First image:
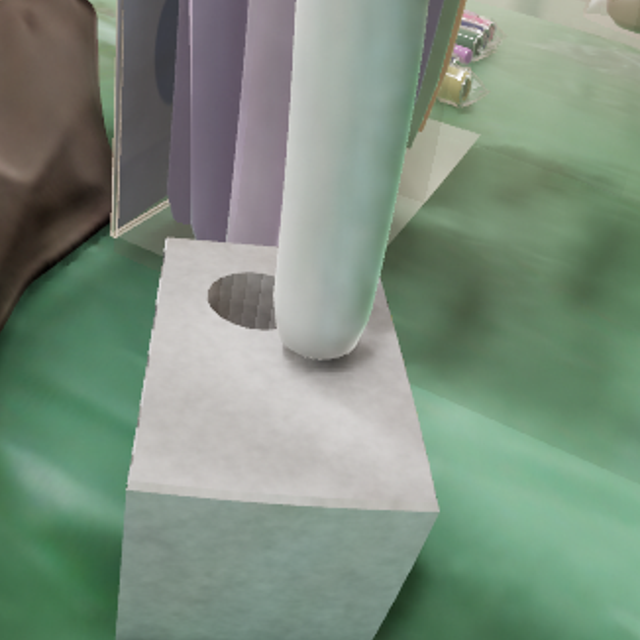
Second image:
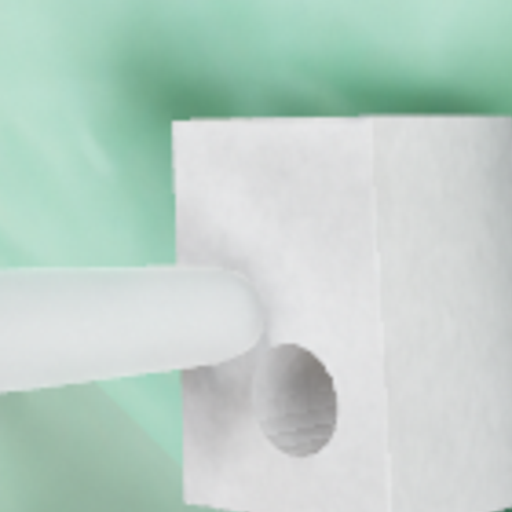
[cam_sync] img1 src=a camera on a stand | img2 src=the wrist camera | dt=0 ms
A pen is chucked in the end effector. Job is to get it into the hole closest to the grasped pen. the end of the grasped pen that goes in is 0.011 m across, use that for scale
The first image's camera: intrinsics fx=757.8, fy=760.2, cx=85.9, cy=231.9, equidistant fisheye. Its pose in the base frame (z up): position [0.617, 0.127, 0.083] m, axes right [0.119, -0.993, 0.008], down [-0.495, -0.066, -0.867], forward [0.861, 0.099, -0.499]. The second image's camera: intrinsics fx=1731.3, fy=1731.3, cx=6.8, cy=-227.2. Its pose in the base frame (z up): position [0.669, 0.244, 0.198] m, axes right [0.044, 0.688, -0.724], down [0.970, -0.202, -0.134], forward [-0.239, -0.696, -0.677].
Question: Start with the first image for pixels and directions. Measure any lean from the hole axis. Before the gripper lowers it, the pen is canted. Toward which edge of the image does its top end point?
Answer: Left

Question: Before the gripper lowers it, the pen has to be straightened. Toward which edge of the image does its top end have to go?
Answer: Right

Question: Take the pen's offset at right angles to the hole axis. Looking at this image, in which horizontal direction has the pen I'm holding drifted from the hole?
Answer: To the right.

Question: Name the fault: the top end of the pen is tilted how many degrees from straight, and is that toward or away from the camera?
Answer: 2.1 degrees toward the camera

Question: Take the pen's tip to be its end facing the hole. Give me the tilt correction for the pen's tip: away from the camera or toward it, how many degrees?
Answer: Toward the camera, 2.1°

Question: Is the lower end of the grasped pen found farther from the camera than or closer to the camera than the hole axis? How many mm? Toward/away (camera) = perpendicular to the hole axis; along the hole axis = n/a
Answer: Closer, 8.2 mm

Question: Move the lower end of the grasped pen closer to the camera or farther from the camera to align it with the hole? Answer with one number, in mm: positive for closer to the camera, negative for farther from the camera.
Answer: -8.2
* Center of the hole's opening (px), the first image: (256, 299)
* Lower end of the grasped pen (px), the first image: (315, 341)
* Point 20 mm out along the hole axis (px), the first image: (278, 148)
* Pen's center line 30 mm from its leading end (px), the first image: (354, 83)
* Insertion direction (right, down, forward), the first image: [-0.01, 0.87, 0.50]
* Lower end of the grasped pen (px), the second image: (239, 311)
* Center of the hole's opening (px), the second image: (293, 399)
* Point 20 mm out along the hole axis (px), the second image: (178, 420)
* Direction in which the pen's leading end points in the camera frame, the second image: [0.70, 0.17, 0.70]
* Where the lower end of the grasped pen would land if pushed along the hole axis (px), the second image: (246, 311)
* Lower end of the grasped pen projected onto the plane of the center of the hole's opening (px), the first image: (313, 351)

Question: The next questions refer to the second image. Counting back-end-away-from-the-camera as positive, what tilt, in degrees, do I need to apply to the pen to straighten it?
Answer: 2.4 degrees

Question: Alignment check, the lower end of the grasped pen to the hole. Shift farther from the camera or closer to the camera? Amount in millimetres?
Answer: Closer, 4.4 mm

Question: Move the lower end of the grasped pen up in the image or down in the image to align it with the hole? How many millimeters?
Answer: Down, 10.3 mm

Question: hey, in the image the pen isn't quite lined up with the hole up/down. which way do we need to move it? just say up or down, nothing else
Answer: down
